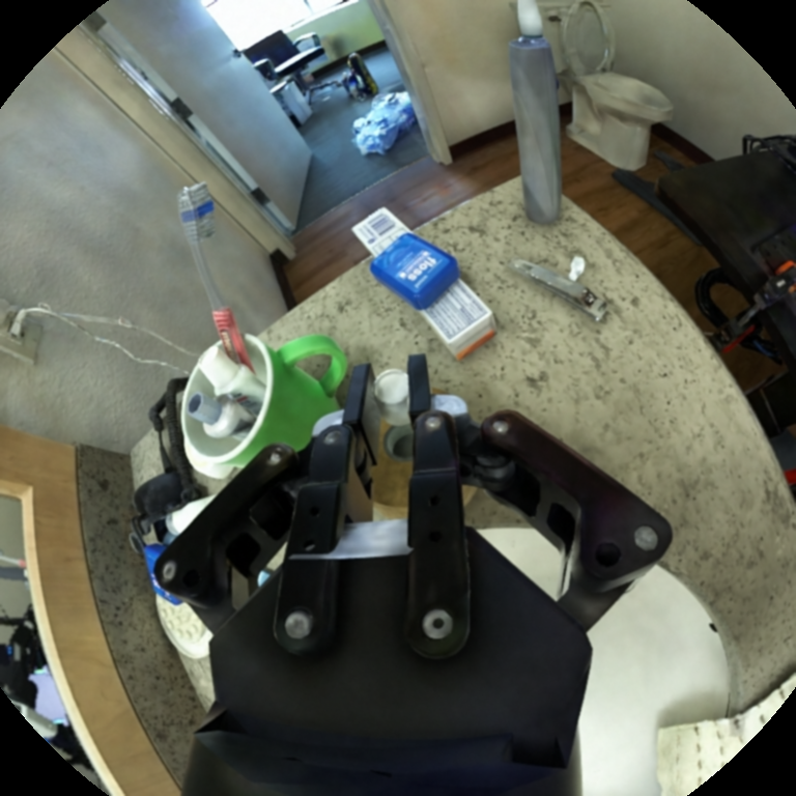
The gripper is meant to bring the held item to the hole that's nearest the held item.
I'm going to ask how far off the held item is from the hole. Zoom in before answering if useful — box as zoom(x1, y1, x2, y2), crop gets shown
zoom(340, 360, 470, 490)
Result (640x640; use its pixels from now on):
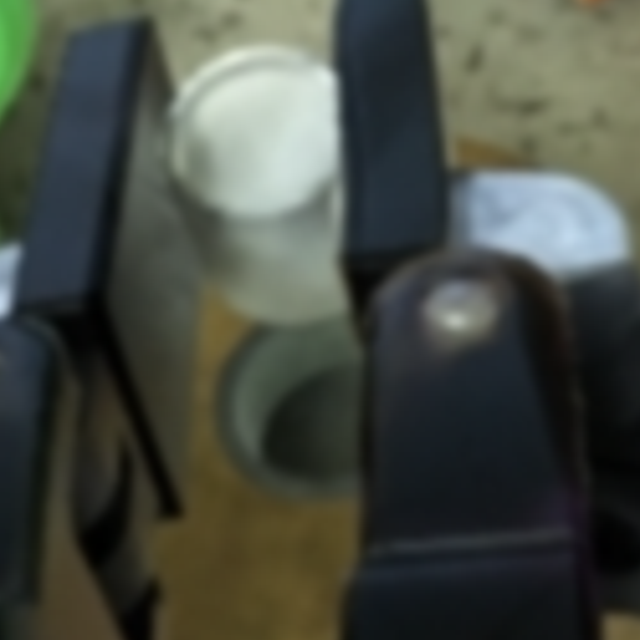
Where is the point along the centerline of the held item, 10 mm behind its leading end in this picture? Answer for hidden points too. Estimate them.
[275, 181]
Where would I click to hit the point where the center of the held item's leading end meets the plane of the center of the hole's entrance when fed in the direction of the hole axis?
[358, 388]
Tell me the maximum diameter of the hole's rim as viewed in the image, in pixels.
195 px
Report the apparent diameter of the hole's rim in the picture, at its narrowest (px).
164 px
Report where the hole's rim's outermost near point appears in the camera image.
[361, 474]
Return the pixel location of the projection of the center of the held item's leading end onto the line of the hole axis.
[264, 238]
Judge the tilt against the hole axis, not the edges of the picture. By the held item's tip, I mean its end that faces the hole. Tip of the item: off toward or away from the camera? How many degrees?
Away, 10.3°
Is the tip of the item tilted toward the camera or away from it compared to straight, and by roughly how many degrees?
Away from the camera, 10.3°
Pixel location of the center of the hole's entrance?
[329, 394]
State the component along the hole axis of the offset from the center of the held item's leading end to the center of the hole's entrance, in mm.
28.8 mm
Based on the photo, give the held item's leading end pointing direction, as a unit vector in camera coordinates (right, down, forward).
[0.18, 0.43, 0.89]
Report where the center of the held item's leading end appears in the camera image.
[297, 230]
